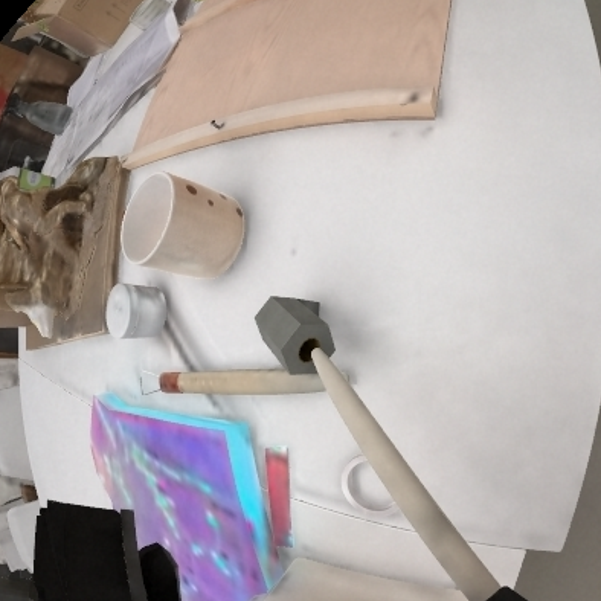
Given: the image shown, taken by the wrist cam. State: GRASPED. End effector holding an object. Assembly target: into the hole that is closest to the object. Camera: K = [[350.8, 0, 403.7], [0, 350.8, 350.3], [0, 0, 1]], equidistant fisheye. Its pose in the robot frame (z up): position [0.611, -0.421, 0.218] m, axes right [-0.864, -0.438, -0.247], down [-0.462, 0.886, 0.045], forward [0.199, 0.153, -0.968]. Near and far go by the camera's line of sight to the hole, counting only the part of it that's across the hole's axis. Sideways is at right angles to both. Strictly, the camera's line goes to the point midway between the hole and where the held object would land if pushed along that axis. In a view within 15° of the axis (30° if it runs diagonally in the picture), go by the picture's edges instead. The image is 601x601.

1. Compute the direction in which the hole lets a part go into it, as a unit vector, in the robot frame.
[0.86, 0.00, -0.51]
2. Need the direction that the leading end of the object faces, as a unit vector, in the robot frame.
[0.86, -0.20, -0.47]
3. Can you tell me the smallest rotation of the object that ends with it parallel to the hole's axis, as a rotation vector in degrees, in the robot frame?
[6, 2, 10]
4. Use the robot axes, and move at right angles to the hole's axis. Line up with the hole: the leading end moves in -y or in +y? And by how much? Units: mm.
2.4 mm +y
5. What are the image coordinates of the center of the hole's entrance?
(309, 350)
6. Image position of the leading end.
(315, 351)
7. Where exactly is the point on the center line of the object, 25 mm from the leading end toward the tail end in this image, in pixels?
(332, 378)
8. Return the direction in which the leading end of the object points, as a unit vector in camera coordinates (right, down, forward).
[-0.54, -0.60, 0.59]
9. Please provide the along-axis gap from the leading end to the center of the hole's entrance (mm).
6.6
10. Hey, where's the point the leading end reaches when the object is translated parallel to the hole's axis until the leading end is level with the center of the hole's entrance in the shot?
(310, 346)
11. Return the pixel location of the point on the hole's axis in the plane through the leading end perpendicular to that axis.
(313, 355)
